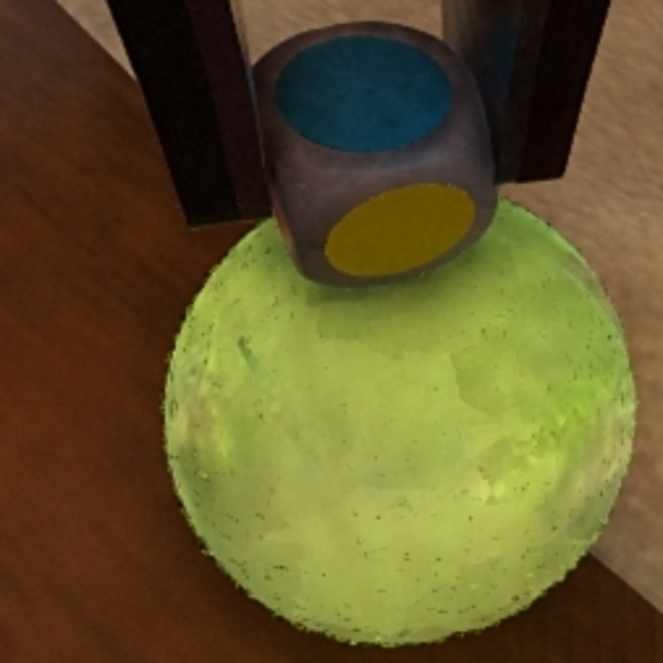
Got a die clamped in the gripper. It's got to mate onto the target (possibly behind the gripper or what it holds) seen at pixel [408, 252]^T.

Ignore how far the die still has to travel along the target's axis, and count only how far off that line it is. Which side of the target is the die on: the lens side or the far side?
the far side

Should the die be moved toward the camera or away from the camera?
toward the camera

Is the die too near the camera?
No

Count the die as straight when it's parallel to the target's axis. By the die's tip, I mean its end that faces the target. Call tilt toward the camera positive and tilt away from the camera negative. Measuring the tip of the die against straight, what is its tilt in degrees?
-8°

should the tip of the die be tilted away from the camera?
no

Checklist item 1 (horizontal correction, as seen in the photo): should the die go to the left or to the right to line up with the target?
Right

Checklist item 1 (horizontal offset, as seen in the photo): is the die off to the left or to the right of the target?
Left
